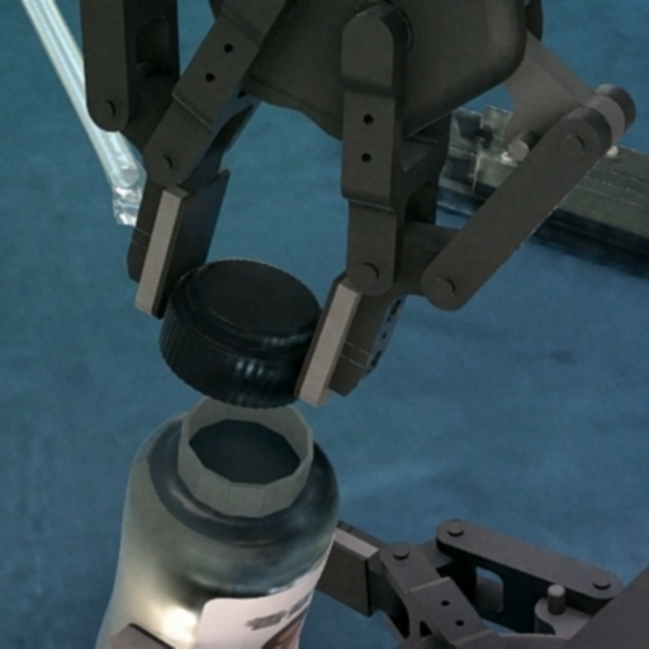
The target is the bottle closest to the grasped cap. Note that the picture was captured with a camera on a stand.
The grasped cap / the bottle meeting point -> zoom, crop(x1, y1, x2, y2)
crop(90, 210, 450, 570)
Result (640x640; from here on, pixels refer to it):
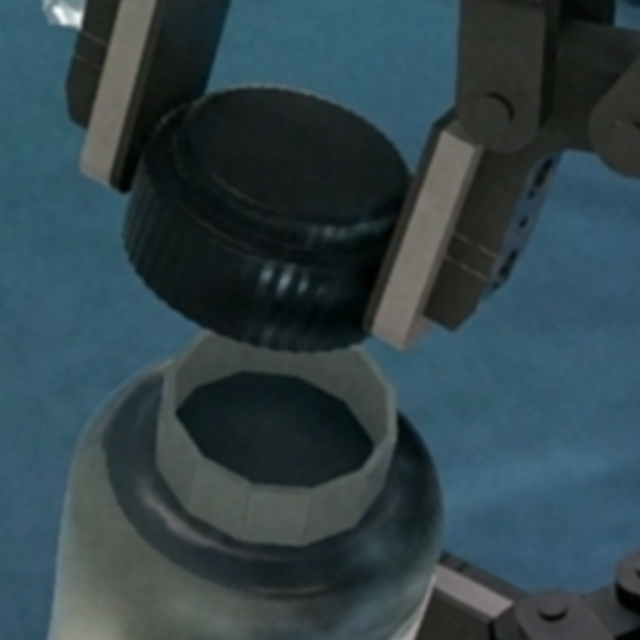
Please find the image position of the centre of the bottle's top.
[281, 401]
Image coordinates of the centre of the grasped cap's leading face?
[261, 262]
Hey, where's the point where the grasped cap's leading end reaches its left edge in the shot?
[121, 222]
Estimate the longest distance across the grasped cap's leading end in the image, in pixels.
289 px
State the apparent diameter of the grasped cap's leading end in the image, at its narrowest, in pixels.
166 px
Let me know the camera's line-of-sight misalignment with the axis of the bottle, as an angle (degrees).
41.2 degrees
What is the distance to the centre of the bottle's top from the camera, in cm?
45.4 cm
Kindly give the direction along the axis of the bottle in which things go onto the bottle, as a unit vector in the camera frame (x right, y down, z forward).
[-0.18, 0.69, 0.70]
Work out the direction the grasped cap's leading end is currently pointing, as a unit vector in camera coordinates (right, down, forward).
[-0.27, 0.79, 0.55]
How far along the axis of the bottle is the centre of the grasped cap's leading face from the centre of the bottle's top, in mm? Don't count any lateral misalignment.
27.4 mm
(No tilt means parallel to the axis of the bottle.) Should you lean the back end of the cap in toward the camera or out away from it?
toward
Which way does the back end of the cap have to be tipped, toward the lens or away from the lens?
Toward the lens
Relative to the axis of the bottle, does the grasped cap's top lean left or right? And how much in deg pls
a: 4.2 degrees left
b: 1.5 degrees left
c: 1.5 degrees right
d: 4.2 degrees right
d
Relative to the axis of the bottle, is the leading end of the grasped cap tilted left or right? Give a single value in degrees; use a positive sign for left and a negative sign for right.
+4.2
